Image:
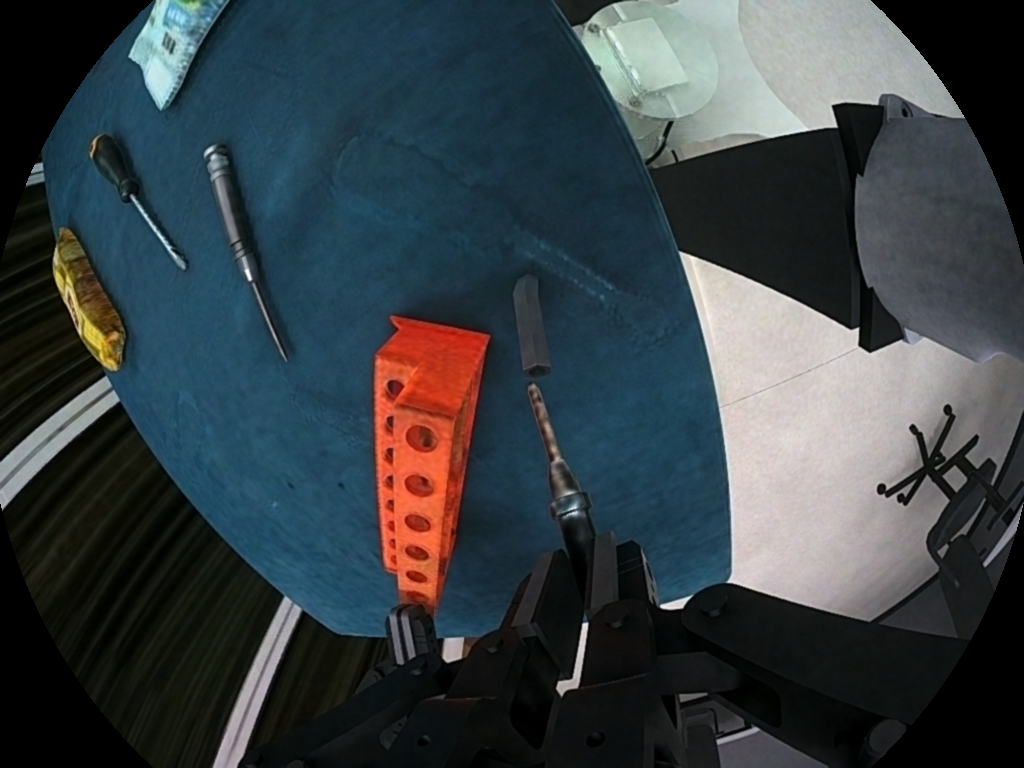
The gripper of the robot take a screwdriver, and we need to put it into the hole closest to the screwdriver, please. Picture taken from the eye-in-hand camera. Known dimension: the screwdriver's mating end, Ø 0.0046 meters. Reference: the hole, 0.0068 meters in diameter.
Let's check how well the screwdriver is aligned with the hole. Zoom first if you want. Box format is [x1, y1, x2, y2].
[490, 350, 610, 470]
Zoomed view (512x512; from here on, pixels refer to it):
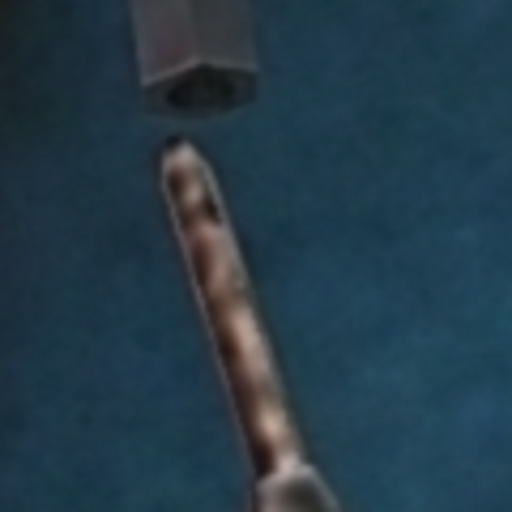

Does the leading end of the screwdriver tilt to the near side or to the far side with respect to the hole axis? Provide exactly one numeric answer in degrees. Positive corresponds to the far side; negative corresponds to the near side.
9

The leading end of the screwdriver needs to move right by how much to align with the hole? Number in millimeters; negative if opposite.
3
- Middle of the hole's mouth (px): (201, 93)
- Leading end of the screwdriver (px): (175, 141)
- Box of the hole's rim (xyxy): [165, 76, 237, 109]
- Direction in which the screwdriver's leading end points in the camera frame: [-0.23, -0.81, 0.54]
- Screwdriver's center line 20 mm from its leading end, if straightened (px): (204, 351)
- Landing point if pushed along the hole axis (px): (168, 91)
